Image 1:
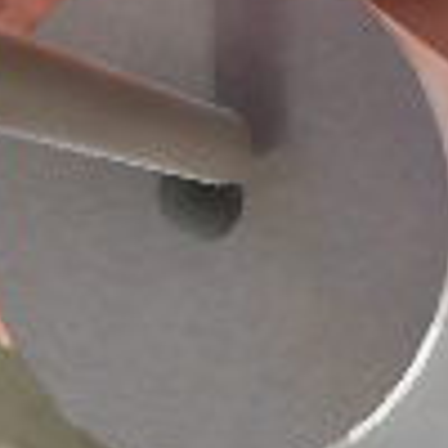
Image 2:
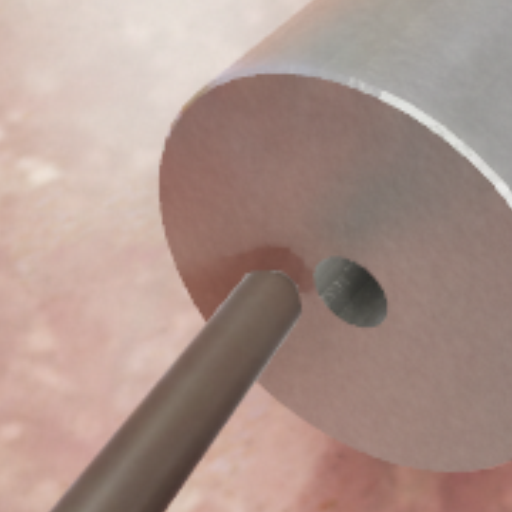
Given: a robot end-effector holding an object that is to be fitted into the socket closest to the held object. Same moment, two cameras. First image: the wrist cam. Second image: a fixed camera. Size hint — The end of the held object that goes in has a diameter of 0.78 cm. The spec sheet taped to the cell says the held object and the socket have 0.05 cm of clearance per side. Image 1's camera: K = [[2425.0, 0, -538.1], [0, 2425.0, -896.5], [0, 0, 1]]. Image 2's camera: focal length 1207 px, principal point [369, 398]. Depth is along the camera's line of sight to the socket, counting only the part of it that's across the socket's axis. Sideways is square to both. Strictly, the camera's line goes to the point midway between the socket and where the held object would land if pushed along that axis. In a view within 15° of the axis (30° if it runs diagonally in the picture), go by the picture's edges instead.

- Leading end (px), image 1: [228, 149]
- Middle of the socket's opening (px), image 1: [200, 193]
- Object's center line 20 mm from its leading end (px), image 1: [121, 116]
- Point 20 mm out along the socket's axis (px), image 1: [106, 139]
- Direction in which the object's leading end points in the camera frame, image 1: [0.68, 0.41, 0.61]
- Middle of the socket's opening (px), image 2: [350, 292]
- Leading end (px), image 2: [280, 286]
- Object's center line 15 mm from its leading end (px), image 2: [205, 383]
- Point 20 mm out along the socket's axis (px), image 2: [235, 418]
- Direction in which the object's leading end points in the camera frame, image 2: [0.41, -0.65, 0.64]
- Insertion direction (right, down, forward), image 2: [0.52, -0.63, 0.58]
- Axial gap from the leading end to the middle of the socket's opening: 4.4 mm
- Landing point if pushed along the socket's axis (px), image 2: [304, 262]
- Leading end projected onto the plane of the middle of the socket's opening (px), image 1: [248, 161]
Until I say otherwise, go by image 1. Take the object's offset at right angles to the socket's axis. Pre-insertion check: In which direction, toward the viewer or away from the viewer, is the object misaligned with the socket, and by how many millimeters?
Toward the viewer, 2.9 mm
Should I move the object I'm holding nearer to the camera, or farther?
I should move it farther.
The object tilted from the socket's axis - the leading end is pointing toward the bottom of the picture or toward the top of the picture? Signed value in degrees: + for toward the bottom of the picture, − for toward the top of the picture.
-7
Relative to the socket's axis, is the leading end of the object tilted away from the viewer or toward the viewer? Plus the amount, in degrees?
1° toward
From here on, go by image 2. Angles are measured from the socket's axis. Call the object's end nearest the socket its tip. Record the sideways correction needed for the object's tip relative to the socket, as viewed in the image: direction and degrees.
Right, 5°
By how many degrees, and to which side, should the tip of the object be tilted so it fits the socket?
5° to the right
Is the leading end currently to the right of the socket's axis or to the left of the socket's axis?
Left
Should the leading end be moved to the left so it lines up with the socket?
No
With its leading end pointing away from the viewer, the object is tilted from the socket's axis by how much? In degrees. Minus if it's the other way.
5
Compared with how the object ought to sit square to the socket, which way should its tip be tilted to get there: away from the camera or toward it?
Toward it
